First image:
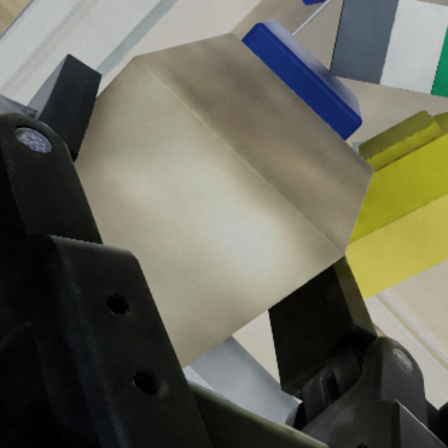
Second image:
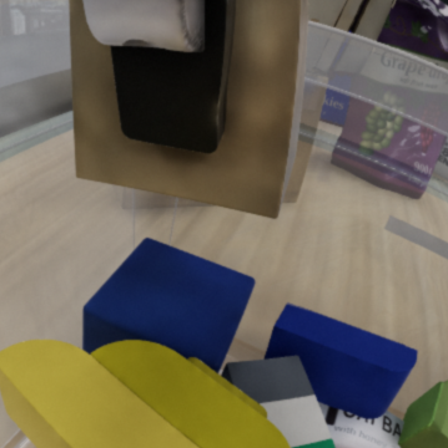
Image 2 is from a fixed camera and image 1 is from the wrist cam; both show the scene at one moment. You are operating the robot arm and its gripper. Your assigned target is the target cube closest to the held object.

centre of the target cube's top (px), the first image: [262, 124]
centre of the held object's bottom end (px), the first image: [232, 163]
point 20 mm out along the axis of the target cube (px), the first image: [254, 136]
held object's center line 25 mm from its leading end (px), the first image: [198, 197]
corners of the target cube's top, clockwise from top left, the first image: [258, 20], [364, 123], [266, 219], [164, 125]
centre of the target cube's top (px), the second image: [177, 291]
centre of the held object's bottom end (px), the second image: [197, 165]
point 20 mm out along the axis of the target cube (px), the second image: [187, 247]
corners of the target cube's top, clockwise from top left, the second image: [145, 234], [257, 276], [219, 368], [80, 306]
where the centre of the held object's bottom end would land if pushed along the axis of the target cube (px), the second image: [172, 287]
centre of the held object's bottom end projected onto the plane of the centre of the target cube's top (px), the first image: [257, 127]
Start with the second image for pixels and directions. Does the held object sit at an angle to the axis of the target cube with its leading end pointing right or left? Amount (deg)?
8° right
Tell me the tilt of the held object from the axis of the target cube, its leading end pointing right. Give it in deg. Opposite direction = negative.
8
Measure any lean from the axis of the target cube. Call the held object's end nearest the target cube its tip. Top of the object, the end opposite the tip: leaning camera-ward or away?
Away
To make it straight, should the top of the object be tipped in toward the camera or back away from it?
It should be tipped 6 degrees in toward the camera.
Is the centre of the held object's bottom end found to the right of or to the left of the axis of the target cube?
left
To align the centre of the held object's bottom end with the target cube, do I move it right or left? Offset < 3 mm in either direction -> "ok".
ok
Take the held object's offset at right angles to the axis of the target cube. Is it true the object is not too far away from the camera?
No
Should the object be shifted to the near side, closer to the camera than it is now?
Yes
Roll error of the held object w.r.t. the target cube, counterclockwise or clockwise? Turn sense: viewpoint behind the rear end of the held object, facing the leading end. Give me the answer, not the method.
clockwise
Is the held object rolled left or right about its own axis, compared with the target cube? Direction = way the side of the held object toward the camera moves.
left
